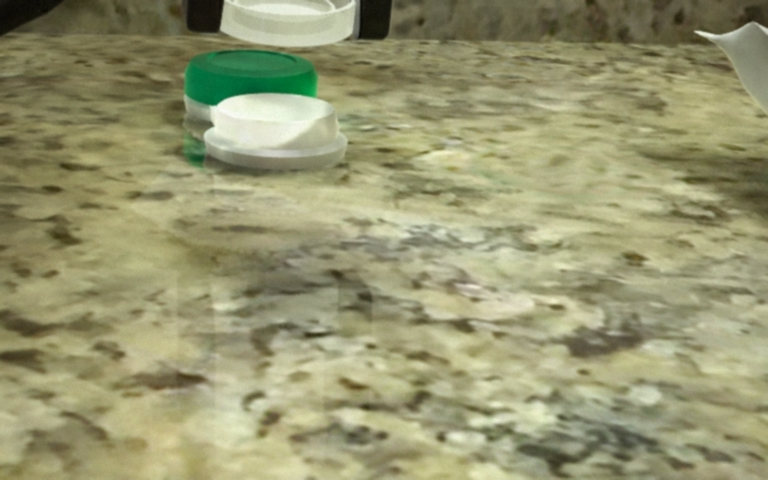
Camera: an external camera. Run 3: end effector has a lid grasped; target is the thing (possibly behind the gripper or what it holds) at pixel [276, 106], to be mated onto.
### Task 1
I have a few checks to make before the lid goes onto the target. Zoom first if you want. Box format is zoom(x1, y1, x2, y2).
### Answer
zoom(150, 0, 390, 240)
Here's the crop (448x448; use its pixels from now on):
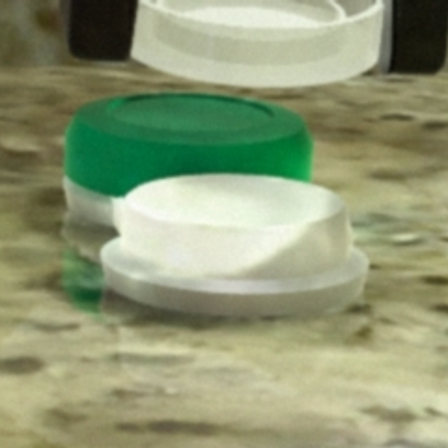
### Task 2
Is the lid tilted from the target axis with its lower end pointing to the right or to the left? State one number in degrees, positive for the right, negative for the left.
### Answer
-1
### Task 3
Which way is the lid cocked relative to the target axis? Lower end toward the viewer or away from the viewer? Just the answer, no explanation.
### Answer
Away
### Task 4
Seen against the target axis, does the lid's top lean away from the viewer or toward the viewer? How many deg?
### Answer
6° toward
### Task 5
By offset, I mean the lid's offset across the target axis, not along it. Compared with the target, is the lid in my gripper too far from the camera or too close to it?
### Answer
It's too close to the camera.
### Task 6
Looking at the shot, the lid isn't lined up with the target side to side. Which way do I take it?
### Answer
Left
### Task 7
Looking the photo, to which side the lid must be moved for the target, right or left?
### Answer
Left
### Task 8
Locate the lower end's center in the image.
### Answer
(249, 43)
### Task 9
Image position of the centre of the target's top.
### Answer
(236, 199)
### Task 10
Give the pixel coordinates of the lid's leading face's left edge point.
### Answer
(114, 34)
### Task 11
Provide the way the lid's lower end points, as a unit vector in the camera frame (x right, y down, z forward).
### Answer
[-0.09, 0.90, 0.44]
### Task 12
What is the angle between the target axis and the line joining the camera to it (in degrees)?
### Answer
75
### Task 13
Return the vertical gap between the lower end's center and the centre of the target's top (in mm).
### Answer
19.3
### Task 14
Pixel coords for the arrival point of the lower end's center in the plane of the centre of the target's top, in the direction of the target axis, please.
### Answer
(242, 202)
